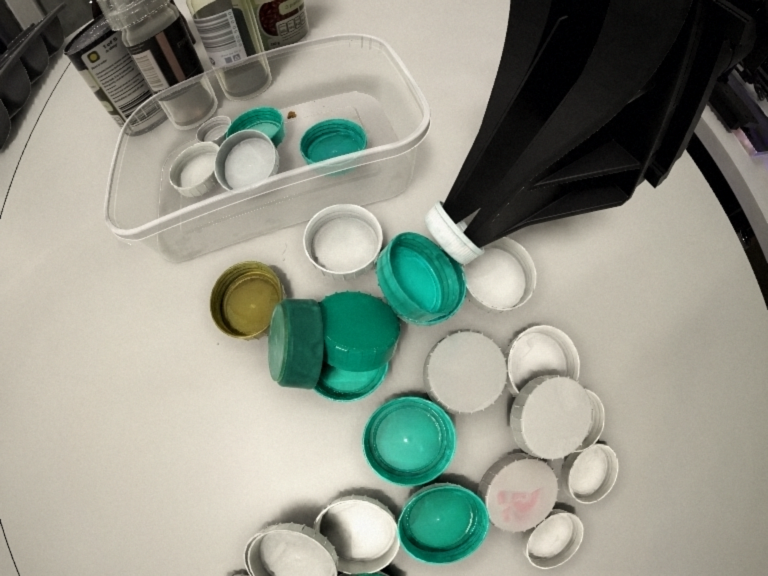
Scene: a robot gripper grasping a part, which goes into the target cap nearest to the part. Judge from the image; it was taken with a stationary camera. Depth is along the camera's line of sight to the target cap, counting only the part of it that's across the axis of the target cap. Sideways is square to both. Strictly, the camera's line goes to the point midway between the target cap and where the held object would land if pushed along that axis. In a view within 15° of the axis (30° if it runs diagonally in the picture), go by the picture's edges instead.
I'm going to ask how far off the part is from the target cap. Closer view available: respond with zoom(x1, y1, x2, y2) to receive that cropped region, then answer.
zoom(300, 170, 490, 360)
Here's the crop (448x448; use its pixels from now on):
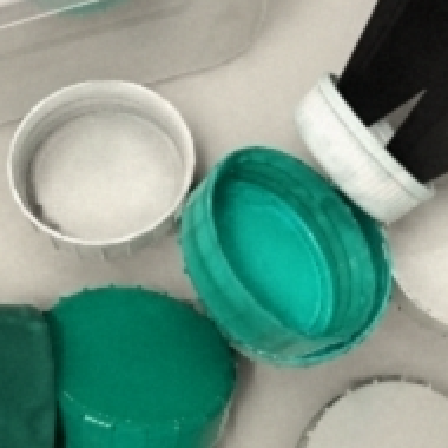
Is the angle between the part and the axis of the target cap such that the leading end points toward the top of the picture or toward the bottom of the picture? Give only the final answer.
down
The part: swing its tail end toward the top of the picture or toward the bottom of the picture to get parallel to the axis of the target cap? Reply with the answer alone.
down
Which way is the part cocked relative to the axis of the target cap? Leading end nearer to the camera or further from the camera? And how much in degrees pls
20.5° nearer
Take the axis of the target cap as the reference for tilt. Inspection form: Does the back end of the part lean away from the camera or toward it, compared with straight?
The back end leans 20.5° away from the camera.
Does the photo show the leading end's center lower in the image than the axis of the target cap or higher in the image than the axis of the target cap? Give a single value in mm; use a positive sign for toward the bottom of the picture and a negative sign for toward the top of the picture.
-6.2
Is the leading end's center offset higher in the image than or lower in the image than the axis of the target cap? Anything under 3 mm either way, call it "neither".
higher
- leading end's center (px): [339, 168]
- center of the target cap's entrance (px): [298, 239]
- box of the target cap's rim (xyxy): [214, 150, 372, 335]
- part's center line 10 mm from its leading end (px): [382, 130]
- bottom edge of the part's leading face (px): [388, 225]
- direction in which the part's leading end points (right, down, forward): [-0.68, 0.61, 0.41]
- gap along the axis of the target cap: 16.1 mm
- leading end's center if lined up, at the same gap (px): [359, 198]
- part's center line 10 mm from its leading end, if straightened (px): [380, 138]
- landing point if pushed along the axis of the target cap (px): [280, 211]
